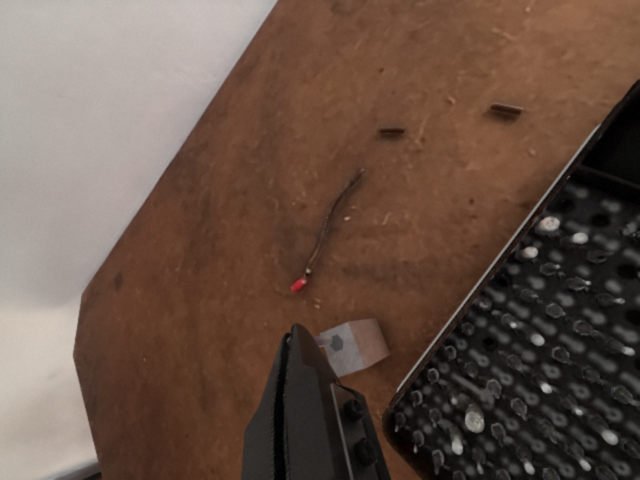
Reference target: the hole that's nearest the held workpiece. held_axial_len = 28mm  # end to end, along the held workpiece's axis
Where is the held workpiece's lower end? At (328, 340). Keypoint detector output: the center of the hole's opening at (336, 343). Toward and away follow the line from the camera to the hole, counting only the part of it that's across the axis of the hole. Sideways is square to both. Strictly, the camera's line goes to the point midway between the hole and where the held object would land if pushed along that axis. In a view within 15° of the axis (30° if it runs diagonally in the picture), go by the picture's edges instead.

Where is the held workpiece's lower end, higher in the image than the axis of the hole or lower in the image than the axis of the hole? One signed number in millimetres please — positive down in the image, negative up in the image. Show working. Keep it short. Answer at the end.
Leading end at (328, 340), hole at (336, 343)
Gap along the axis ≈ 7.6 mm
Pushed straight in, it lands at (335, 338)
Its miss has a component of 4.6 px up in the image
Scale that way ≈ 2.27 px/mm
Offset = 4.6 / 2.27 = 2.0 mm
Answer: -2.0
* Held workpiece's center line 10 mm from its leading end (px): (317, 341)
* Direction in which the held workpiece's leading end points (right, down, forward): [0.47, 0.23, 0.85]
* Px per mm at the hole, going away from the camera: 1.9
